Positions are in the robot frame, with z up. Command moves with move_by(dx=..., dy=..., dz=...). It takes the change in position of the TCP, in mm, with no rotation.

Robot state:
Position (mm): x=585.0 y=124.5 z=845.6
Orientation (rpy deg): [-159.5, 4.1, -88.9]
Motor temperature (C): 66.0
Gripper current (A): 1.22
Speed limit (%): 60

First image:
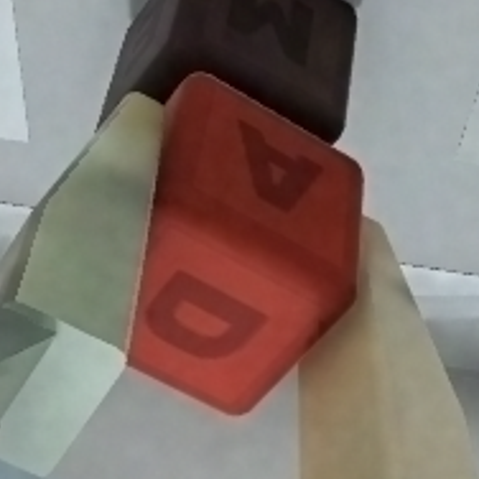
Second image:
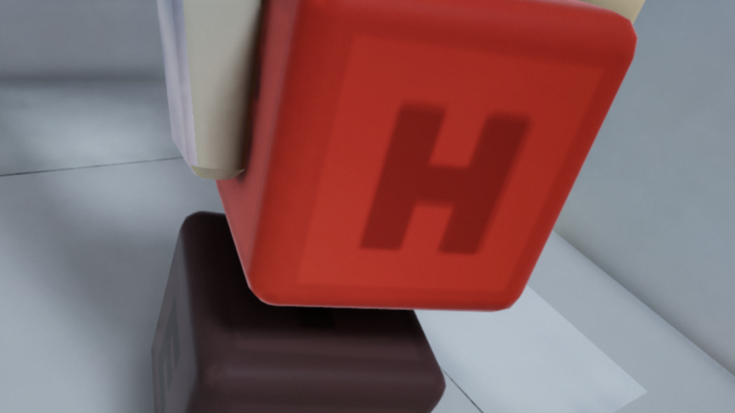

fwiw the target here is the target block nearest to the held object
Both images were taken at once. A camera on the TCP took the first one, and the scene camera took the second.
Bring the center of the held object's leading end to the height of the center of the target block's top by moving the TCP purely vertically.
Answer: move_by(dx=0.0, dy=0.0, dz=-6.3)
